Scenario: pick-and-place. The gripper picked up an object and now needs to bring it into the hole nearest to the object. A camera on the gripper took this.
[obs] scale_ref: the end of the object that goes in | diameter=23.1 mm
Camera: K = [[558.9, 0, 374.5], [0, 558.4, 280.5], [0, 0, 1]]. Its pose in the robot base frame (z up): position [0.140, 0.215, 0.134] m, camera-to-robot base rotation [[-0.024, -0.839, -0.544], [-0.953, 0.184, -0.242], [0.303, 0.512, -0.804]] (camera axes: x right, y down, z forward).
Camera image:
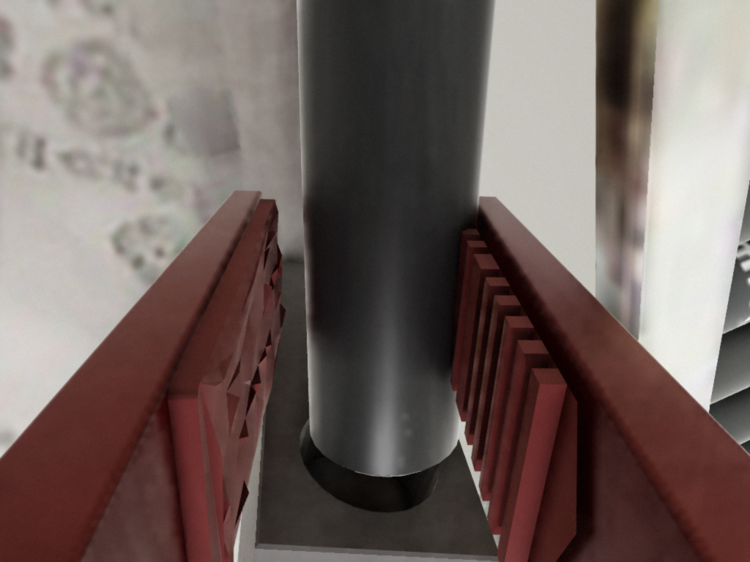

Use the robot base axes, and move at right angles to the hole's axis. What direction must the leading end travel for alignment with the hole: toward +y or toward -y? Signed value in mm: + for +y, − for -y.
-1.7
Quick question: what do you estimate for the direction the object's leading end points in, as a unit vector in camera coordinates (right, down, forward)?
[-0.02, 0.93, 0.36]
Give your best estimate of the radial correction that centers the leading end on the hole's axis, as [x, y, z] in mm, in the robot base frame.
[-0.5, -1.7, -5.0]
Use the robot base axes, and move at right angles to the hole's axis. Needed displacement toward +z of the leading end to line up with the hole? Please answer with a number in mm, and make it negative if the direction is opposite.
-5.0
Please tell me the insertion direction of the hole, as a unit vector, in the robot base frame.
[-0.96, 0.30, 0.00]
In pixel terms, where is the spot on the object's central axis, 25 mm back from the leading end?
(389, 284)
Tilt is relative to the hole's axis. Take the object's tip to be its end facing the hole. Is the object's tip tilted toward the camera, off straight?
Yes.
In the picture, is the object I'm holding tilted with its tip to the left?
No
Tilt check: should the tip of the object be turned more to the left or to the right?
left
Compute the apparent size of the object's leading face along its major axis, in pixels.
148 px
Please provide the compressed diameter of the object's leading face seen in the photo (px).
91 px
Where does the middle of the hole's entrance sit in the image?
(370, 451)
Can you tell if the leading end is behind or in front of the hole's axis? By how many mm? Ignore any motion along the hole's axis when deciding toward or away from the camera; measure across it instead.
In front, 5.2 mm
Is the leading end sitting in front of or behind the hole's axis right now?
In front
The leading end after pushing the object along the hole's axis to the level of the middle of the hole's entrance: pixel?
(369, 475)
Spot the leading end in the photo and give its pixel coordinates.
(384, 433)
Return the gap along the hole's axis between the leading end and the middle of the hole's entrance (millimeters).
9.4 mm
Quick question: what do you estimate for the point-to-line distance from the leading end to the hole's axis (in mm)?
5.3 mm
